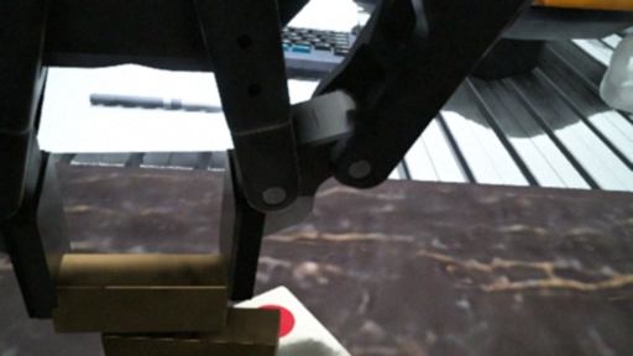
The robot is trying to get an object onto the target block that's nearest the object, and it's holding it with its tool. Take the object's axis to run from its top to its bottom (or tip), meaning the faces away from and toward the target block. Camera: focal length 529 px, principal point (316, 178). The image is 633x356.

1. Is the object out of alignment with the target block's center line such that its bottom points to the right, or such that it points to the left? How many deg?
3° left
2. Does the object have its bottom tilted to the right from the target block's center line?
no
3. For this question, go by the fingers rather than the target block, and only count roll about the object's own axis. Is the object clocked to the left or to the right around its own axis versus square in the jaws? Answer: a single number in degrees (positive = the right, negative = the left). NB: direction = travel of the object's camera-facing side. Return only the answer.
-6
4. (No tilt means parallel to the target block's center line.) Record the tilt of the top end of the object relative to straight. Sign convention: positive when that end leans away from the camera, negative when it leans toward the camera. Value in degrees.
3°
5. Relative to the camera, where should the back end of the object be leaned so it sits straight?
Toward the camera
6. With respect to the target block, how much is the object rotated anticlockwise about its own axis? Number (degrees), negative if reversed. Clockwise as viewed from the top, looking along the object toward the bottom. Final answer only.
6
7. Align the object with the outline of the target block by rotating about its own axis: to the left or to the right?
left
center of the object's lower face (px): (146, 314)
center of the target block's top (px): (194, 322)
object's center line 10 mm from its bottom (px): (145, 284)
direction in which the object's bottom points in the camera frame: [-0.12, 0.86, 0.49]
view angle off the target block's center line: 42°
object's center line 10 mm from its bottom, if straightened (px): (143, 286)
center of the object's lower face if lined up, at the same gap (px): (193, 310)
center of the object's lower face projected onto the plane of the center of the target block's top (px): (148, 326)
